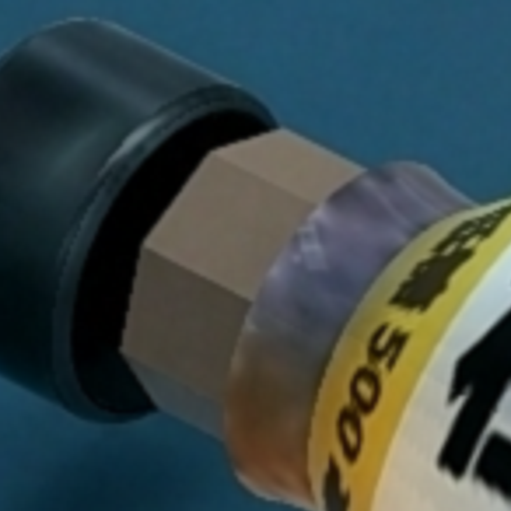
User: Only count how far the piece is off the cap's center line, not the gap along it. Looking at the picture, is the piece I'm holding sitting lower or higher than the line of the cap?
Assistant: higher
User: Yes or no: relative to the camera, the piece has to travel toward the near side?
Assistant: No
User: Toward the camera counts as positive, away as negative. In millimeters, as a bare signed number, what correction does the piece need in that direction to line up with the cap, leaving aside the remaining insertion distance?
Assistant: -2
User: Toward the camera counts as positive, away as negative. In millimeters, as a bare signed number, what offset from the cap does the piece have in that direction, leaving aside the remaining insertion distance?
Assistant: 2
